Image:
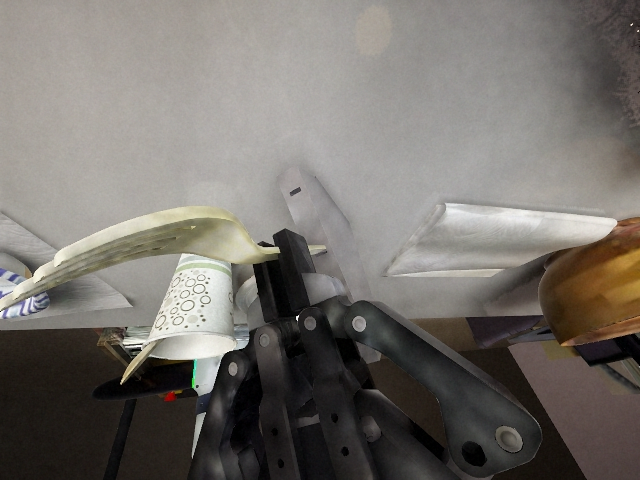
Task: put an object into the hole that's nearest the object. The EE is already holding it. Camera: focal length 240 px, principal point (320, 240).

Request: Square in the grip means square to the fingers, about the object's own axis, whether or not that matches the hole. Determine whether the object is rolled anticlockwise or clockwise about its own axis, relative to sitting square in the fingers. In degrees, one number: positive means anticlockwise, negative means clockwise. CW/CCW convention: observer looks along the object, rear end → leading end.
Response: +2.1

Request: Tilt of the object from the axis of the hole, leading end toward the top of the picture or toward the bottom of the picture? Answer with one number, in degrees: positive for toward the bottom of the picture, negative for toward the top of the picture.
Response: +0.5

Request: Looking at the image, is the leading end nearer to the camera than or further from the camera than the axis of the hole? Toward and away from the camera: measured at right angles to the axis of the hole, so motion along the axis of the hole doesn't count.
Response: Nearer

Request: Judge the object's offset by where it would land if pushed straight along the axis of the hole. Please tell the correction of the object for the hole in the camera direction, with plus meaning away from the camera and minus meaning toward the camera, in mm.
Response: +4.1 mm

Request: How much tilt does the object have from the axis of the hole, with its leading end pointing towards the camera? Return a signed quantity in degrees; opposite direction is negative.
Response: -1.1

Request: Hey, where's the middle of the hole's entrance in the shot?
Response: (320, 252)

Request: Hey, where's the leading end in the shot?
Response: (320, 249)

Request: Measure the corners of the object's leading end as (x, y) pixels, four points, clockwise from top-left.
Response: (314, 250), (324, 244), (326, 248), (315, 254)

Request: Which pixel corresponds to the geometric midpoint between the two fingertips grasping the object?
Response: (278, 241)

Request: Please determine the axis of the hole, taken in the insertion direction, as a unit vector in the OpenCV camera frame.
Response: [0.33, 0.00, 0.94]

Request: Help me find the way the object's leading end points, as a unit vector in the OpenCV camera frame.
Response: [0.31, 0.01, 0.95]

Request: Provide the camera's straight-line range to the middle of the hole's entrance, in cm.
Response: 19.3 cm

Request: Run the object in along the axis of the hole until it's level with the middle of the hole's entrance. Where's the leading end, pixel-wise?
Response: (325, 248)

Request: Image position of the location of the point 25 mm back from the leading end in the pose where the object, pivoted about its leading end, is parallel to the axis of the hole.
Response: (307, 251)

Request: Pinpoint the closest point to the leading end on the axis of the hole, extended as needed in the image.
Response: (315, 253)

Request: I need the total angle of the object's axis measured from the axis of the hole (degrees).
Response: 1.3
